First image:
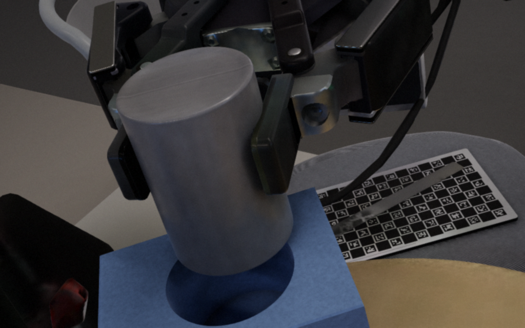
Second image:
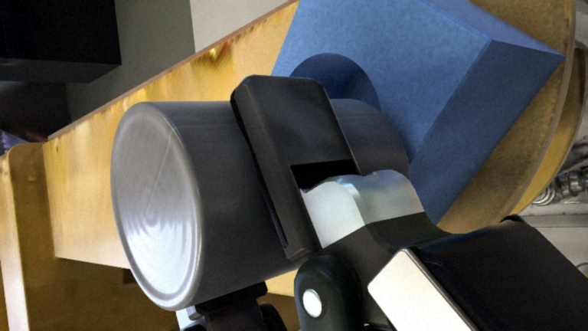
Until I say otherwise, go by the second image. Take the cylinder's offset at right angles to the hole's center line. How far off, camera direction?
10.0 mm too close to the camera.
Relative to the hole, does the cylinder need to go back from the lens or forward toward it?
Back from the lens, 10.0 mm.
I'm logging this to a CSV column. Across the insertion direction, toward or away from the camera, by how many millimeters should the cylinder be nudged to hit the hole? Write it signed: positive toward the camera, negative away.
-10.0
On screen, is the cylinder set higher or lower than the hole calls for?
lower
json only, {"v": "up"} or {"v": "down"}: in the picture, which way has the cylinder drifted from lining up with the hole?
{"v": "down"}
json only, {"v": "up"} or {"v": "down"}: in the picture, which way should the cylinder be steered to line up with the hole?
{"v": "up"}
